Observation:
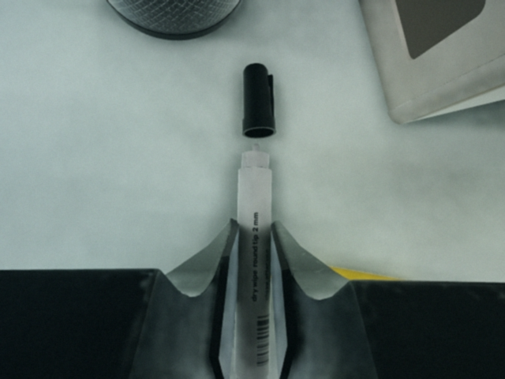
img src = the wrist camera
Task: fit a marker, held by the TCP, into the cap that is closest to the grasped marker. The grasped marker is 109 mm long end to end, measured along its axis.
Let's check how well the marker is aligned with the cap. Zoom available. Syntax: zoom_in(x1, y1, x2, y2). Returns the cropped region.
zoom_in(180, 120, 340, 280)
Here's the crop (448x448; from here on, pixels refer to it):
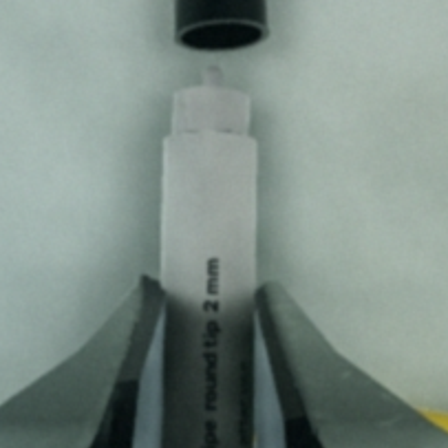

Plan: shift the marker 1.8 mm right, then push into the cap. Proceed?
Not yet. Swing the marker's tail end 4° right, pivoting on its leading end. Then make that move, and slide it straight in.

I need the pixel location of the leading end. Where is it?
[213, 66]

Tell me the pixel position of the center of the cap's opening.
[221, 36]

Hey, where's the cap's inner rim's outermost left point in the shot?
[180, 39]

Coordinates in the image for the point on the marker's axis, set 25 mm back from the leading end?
[211, 211]

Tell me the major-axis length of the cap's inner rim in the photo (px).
82

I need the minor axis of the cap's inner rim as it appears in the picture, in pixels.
27

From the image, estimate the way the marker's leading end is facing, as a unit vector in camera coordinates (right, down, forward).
[0.02, -0.99, 0.16]

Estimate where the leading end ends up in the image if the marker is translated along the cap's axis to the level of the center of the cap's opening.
[211, 37]
